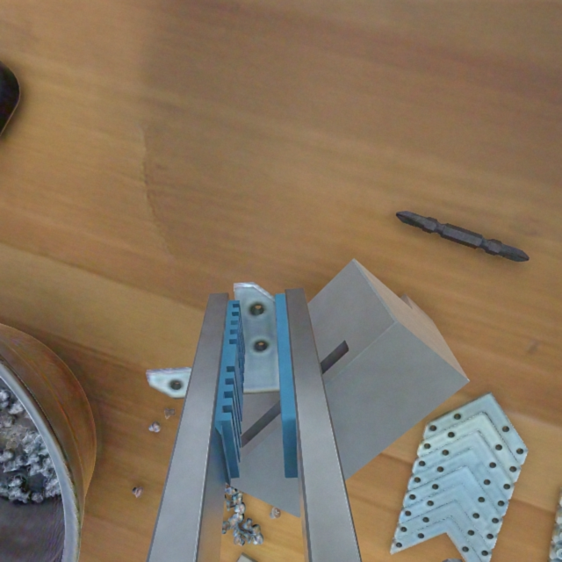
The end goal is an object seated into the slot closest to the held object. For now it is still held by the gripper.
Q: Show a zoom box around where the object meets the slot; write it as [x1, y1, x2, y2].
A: [160, 280, 400, 520]
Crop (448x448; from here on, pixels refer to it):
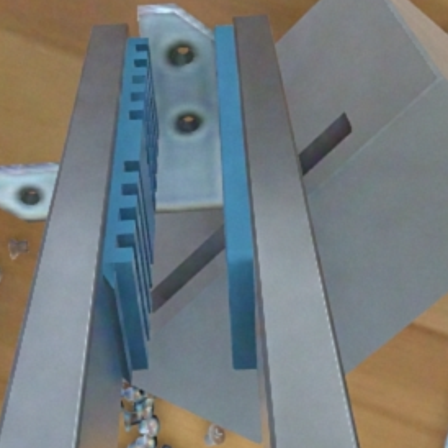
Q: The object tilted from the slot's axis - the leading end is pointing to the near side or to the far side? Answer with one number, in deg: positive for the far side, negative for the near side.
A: 0
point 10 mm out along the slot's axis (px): [205, 191]
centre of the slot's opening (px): [245, 216]
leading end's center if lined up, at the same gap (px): [243, 214]
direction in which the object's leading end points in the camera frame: [0.73, 0.55, 0.40]
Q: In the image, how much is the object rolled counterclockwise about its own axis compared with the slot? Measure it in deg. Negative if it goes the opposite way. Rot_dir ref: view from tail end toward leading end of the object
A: -7
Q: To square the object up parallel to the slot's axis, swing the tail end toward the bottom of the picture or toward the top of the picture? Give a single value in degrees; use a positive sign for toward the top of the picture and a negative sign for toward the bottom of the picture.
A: 1
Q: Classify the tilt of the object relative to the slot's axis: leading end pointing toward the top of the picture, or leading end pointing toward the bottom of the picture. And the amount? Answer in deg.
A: 1° up
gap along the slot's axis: 0.6 mm
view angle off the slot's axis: 57°
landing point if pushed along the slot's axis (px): [233, 207]
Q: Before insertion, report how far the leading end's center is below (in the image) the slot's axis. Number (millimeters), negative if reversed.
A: -0.2
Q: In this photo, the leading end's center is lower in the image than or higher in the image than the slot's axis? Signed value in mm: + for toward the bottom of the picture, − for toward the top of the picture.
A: -0.2
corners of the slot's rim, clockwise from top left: [150, 291], [344, 111], [353, 130], [152, 314]
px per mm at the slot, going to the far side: 3.0
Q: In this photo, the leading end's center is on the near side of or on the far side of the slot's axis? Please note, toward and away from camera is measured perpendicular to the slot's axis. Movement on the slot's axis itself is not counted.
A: far side
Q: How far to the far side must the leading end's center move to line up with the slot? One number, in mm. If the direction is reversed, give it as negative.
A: -5.1
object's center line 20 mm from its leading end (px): [149, 155]
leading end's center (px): [231, 205]
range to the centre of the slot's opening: 14.8 cm
